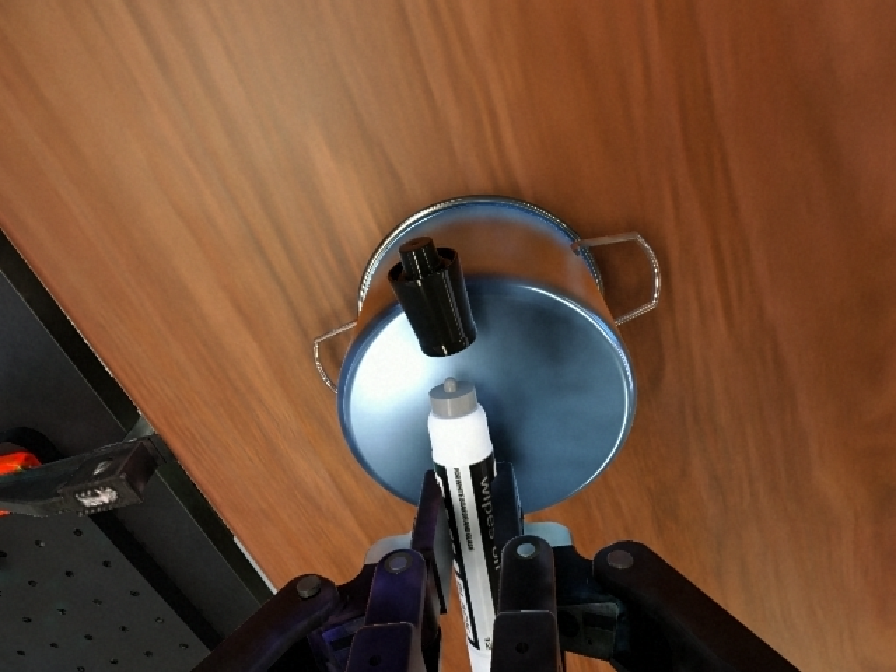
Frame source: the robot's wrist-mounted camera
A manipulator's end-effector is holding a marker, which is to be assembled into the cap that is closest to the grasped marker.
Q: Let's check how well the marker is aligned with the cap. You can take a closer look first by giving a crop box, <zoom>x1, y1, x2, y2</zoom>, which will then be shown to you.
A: <zoom>340, 240, 600, 500</zoom>
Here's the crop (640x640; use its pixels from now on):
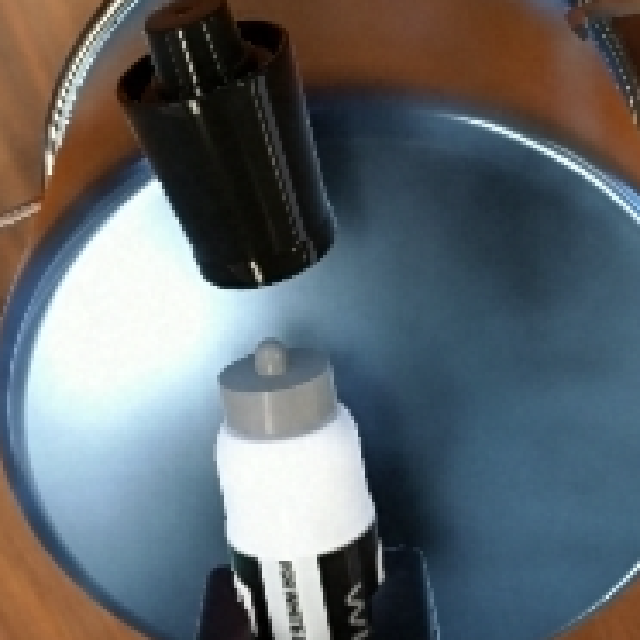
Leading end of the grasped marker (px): (268, 338)
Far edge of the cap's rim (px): (257, 221)
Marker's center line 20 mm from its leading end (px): (296, 498)
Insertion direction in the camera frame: [-0.29, -0.83, -0.47]
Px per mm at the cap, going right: 9.3
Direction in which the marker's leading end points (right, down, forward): [-0.16, -0.94, -0.28]
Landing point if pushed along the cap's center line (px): (236, 252)
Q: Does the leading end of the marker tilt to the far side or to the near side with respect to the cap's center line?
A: Far side
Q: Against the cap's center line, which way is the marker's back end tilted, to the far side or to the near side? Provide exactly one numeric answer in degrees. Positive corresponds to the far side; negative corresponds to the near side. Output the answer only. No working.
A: -11.0
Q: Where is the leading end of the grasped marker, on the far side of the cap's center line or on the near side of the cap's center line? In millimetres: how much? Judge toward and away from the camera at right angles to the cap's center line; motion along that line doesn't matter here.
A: 1.9 mm to the far side
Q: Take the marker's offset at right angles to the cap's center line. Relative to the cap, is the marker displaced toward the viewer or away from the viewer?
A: Away from the viewer
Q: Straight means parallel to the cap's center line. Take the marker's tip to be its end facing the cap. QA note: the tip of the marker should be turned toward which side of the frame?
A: Left
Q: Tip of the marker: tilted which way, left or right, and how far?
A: 9.4° to the right
